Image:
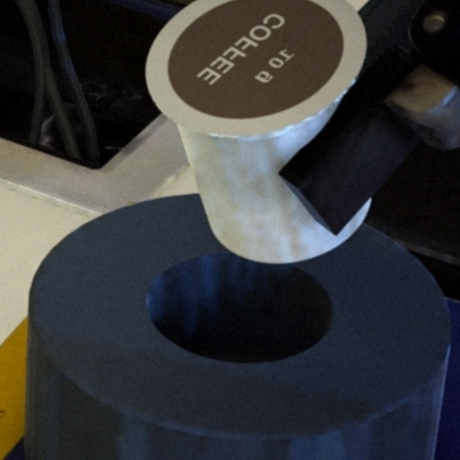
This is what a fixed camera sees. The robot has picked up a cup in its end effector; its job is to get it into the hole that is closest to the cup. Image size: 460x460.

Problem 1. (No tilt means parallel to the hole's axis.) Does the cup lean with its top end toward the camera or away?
toward
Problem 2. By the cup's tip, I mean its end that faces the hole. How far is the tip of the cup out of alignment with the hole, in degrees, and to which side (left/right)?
13 degrees, right
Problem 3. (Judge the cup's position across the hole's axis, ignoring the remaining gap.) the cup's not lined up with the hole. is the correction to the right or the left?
to the left
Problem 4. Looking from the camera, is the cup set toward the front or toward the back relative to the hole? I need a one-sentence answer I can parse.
It is set toward the front.
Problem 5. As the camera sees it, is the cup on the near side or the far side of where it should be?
the near side
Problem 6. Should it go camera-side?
No.
